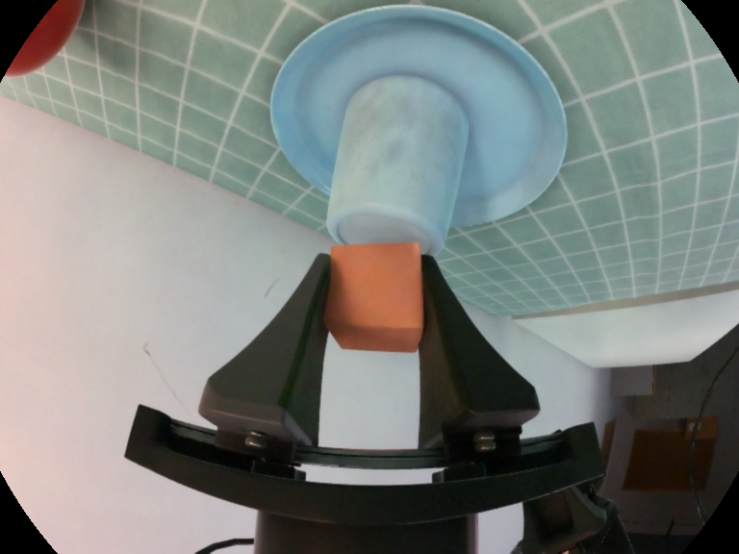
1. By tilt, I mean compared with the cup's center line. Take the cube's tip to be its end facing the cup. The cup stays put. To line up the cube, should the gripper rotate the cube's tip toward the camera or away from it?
Rotate the tip 10° toward the camera.
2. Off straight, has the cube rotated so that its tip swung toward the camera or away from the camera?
Away from the camera
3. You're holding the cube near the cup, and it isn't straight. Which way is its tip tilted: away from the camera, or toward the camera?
away
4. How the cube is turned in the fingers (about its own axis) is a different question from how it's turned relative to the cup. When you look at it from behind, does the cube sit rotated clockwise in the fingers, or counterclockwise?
counterclockwise
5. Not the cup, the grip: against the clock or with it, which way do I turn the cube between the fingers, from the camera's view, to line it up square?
with
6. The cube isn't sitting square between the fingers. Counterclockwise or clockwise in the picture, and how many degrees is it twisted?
Counterclockwise, 8°
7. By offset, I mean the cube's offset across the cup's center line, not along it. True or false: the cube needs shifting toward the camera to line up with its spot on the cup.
False
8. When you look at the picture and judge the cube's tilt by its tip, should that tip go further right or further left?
The tip should go further right.
